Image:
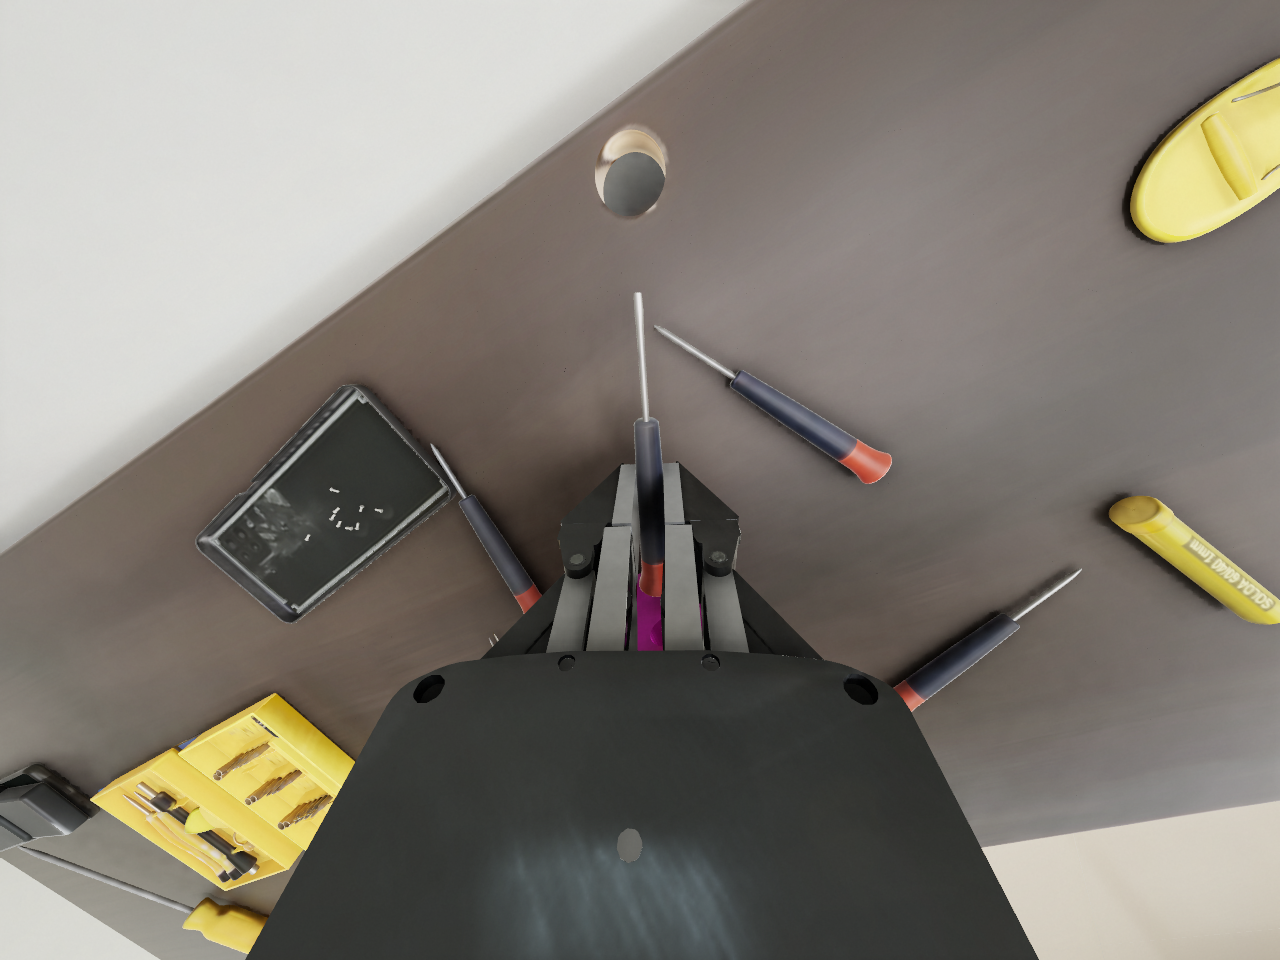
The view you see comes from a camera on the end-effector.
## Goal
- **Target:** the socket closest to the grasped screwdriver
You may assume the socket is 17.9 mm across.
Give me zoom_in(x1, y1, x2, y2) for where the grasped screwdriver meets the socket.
zoom_in(520, 440, 720, 640)
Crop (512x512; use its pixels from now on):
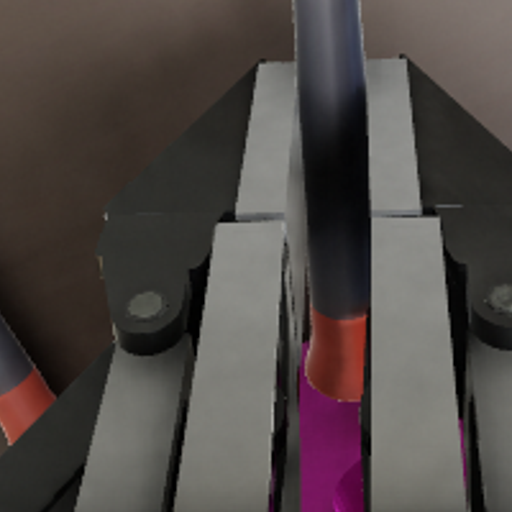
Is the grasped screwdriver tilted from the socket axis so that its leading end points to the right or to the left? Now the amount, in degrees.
15° left
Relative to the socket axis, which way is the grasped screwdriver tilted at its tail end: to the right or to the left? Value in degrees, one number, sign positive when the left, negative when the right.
-15
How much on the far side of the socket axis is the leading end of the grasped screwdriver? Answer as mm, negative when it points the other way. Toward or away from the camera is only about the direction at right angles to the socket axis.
18.2
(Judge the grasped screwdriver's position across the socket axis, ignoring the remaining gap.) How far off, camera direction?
18.2 mm too far from the camera.
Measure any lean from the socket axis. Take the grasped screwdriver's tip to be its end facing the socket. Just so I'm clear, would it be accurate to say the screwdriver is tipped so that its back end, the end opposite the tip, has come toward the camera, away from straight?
Yes
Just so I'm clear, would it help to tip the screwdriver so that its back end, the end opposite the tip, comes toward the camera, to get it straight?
No
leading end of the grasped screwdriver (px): [350, 369]
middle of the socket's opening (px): [384, 484]
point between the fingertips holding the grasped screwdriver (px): [336, 139]
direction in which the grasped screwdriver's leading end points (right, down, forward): [0.07, 0.86, 0.50]
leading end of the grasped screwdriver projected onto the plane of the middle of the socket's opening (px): [372, 416]
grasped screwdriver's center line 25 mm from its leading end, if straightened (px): [296, 253]
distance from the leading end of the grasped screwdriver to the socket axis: 18.5 mm
